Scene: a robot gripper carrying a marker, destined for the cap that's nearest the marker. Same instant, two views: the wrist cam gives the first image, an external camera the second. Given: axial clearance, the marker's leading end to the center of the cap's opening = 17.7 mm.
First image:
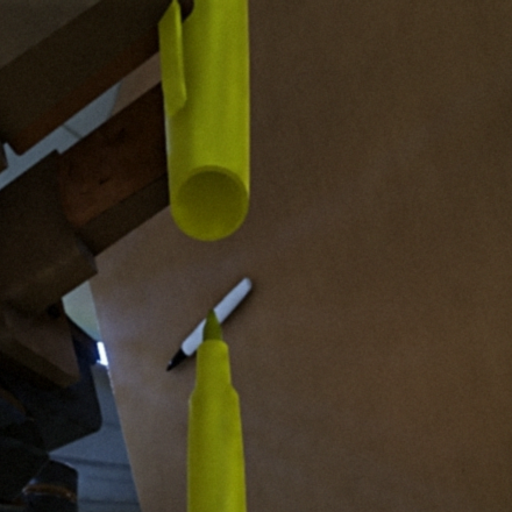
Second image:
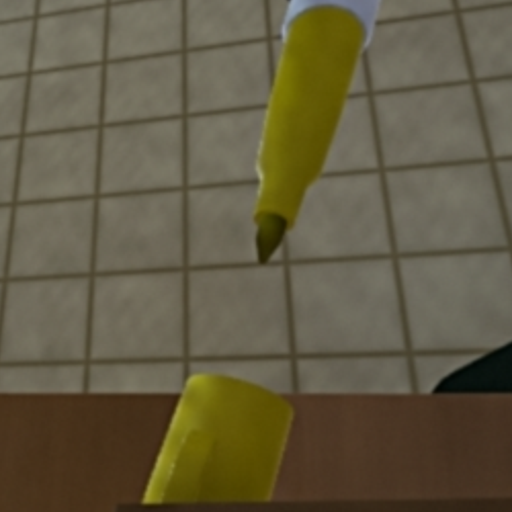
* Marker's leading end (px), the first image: [211, 311]
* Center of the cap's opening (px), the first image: [209, 207]
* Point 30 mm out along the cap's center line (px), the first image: [215, 398]
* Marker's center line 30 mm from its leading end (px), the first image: [216, 495]
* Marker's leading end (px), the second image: [262, 261]
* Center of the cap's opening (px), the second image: [238, 398]
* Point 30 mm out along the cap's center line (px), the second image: [303, 197]
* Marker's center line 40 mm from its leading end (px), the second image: [330, 16]
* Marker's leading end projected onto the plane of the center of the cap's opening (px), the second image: [220, 386]
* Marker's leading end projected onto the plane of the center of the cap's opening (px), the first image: [207, 188]
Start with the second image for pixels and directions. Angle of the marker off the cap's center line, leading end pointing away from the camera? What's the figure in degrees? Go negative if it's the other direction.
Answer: 2
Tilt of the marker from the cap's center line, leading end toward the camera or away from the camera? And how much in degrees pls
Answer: Away, 2°
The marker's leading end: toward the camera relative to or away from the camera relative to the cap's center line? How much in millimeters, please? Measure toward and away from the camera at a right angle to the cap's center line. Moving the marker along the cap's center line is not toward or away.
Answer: Toward, 2.1 mm
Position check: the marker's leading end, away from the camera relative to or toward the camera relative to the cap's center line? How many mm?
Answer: Toward, 2.1 mm
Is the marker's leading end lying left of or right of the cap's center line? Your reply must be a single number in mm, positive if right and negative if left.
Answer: -2.4
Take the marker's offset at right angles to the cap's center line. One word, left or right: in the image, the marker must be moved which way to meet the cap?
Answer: right
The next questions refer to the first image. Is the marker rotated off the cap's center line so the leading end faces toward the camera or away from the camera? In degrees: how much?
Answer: Away, 3°
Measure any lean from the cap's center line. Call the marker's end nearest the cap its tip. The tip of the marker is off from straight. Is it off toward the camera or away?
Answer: away
